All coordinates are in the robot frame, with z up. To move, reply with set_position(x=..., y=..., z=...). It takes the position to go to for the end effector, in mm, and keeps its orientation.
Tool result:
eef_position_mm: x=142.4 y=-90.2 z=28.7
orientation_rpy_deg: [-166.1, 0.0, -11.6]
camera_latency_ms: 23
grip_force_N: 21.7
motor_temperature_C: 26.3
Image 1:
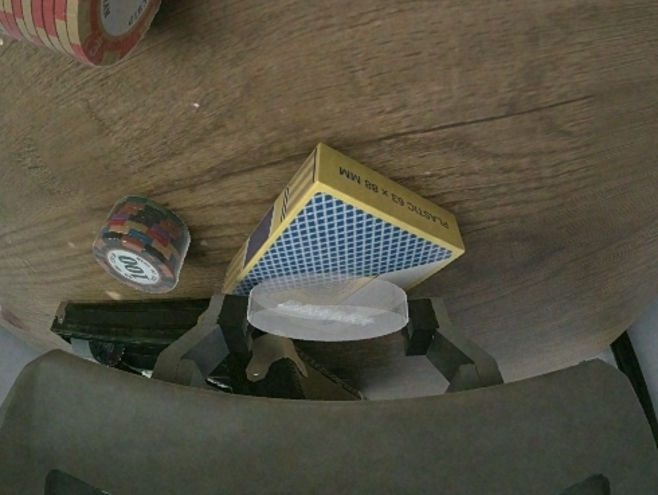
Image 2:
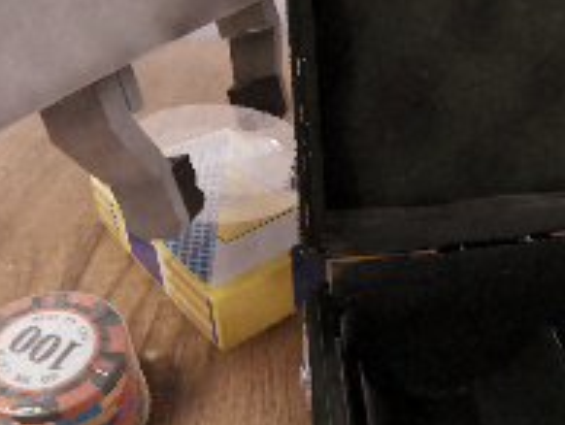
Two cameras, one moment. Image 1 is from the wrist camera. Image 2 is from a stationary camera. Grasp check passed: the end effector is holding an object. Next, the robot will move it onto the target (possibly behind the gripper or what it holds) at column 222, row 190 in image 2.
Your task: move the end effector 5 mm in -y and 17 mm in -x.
set_position(x=125.4, y=-95.2, z=28.7)

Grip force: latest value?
21.7 N
